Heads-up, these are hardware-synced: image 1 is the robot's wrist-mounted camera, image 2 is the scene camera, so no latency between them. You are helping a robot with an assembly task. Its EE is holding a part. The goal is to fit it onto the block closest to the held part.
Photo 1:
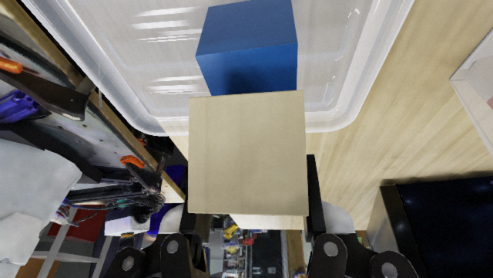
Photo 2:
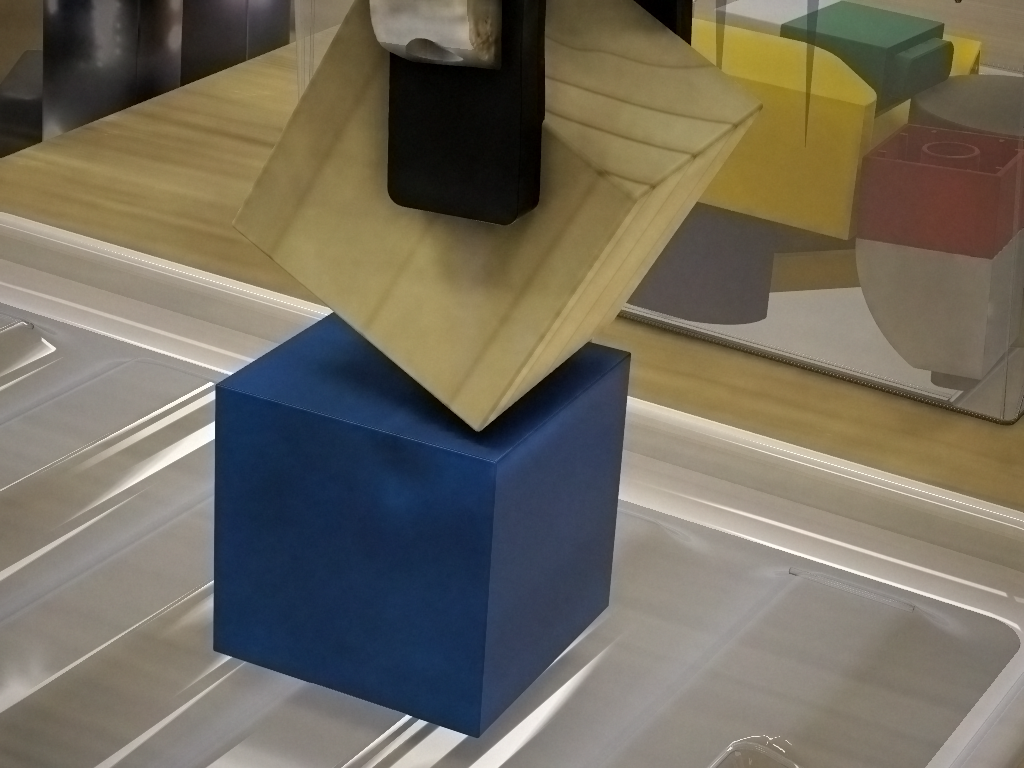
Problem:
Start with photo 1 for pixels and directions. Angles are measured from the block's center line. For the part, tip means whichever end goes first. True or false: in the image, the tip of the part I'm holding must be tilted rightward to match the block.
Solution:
True

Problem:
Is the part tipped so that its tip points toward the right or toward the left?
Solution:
Its tip points toward the left.

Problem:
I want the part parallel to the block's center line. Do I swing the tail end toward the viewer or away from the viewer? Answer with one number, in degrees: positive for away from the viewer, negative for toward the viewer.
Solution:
-28

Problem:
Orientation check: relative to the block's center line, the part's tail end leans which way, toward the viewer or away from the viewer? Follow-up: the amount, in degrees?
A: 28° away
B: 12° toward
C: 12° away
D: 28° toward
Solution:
A

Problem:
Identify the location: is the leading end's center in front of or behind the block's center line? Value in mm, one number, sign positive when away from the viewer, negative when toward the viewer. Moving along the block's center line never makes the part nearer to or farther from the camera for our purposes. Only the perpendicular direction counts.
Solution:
-1.4
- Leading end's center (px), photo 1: (252, 107)
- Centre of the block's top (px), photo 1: (252, 88)
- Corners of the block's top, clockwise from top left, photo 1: (193, 55), (298, 42), (296, 113), (220, 119)
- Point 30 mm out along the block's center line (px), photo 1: (250, 129)
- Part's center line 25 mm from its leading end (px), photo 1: (253, 153)
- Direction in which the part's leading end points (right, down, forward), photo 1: [-0.02, -1.00, 0.10]
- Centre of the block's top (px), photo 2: (429, 367)
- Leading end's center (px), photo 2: (429, 276)
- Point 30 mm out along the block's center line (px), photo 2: (437, 199)
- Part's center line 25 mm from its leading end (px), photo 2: (498, 166)
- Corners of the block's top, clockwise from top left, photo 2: (212, 384), (371, 285), (634, 351), (497, 463)
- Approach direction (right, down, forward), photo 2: [-0.06, 0.91, 0.41]
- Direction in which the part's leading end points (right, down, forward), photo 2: [-0.46, 0.68, 0.57]
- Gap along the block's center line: 15.9 mm
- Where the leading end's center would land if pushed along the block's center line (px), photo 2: (424, 363)
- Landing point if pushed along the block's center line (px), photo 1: (253, 86)
